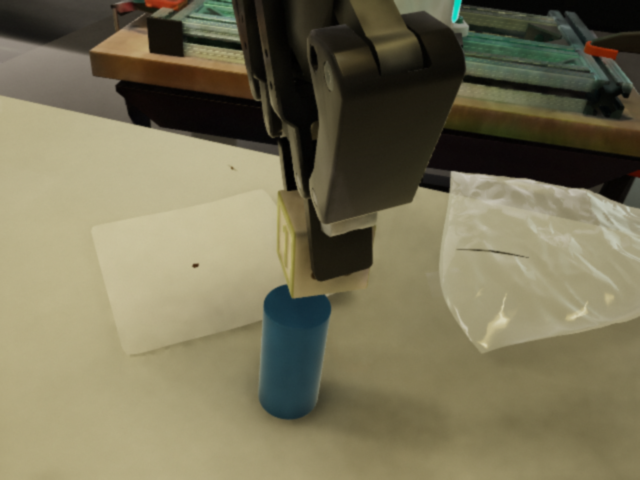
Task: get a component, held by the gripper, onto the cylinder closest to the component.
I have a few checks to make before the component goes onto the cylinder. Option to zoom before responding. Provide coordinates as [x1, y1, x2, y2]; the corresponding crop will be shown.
[220, 190, 420, 390]
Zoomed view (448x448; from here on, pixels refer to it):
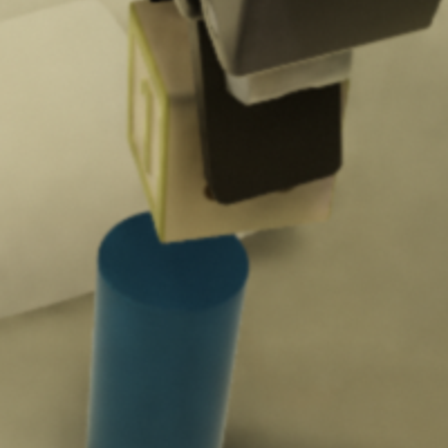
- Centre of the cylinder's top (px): (173, 257)
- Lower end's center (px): (225, 179)
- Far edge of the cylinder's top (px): (180, 207)
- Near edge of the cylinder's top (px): (166, 311)
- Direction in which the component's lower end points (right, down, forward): [-0.08, 0.80, 0.60]
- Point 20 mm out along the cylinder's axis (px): (182, 174)
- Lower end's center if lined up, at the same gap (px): (183, 167)
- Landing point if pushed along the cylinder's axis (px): (213, 269)

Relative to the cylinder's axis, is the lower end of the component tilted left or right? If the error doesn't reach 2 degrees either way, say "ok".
ok

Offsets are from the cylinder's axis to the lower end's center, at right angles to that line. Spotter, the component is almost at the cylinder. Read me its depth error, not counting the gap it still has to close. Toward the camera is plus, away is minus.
+2 mm

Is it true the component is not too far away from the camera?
Yes

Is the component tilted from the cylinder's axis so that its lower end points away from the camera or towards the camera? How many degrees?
1 degree away

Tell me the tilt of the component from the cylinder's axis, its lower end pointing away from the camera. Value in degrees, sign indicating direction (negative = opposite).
1
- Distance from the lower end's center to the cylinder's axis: 8 mm
